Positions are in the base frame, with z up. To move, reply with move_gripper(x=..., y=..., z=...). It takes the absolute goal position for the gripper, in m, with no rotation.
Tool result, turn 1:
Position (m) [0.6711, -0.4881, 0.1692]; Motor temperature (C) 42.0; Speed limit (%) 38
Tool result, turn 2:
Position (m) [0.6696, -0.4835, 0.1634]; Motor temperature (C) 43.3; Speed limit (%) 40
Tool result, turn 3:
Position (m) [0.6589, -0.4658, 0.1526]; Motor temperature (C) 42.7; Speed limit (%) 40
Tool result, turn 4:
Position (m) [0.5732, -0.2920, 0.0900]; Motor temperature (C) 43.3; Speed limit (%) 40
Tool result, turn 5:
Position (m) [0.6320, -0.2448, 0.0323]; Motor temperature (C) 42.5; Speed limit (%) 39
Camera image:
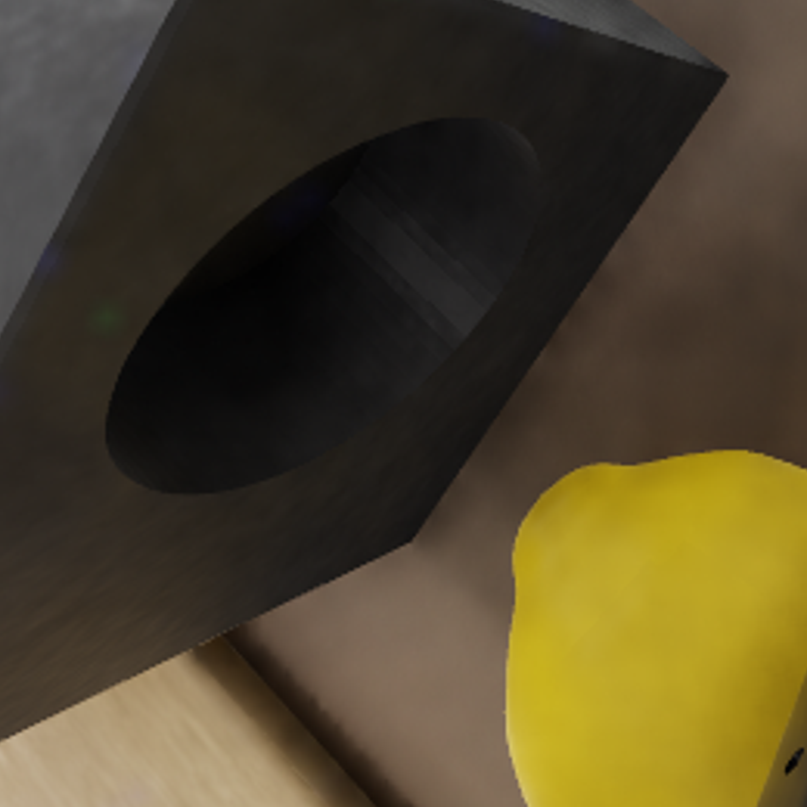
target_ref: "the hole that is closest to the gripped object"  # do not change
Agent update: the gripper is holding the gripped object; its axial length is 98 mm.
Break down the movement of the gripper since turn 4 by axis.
[0.0588, 0.0472, -0.0577]
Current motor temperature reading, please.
42.5 C
